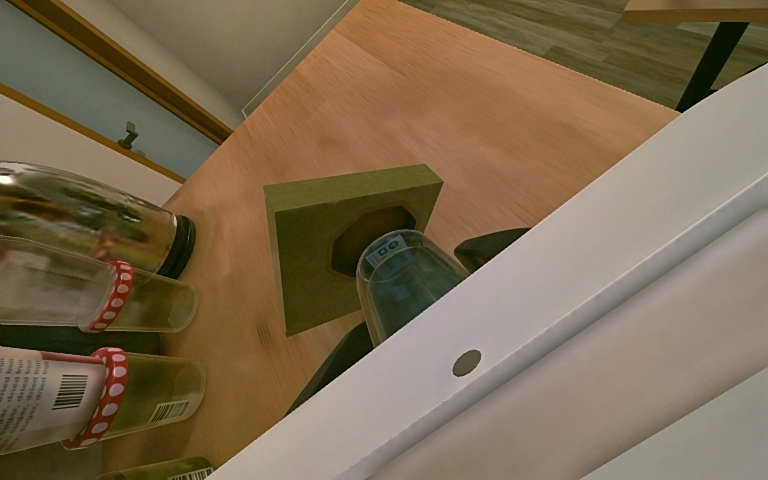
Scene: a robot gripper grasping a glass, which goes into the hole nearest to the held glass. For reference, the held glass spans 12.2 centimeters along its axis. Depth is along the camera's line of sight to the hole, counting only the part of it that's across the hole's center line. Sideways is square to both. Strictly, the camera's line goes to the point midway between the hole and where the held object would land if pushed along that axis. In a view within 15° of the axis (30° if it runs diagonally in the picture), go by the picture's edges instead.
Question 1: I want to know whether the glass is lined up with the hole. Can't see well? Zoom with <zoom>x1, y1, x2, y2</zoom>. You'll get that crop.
<zoom>300, 150, 470, 320</zoom>
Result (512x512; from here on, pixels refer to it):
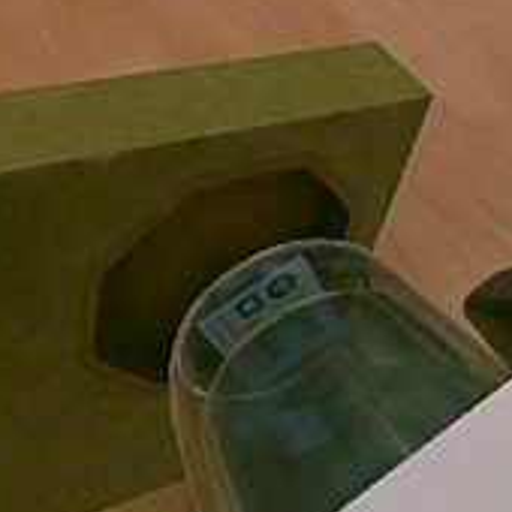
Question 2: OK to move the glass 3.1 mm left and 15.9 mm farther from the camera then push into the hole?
Not yet. That move goes the wrong way. Swing the glass's rear end 5° farther from the camera, pivoting on its leading end. Shift the glass 3.1 mm left and 15.9 mm closer to the camera. Then slide it straight in.
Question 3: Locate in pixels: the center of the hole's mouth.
(226, 283)
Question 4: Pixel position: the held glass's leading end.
(271, 322)
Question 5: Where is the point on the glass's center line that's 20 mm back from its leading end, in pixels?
(316, 390)
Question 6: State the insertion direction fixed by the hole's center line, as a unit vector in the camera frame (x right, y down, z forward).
[-0.48, -0.68, 0.56]
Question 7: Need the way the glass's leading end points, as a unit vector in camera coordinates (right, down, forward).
[-0.44, -0.64, 0.62]
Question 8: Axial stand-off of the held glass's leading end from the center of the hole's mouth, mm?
4.3 mm
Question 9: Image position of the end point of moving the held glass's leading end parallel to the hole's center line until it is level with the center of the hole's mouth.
(261, 308)
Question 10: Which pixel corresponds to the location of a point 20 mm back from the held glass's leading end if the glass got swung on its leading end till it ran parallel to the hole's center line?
(320, 392)
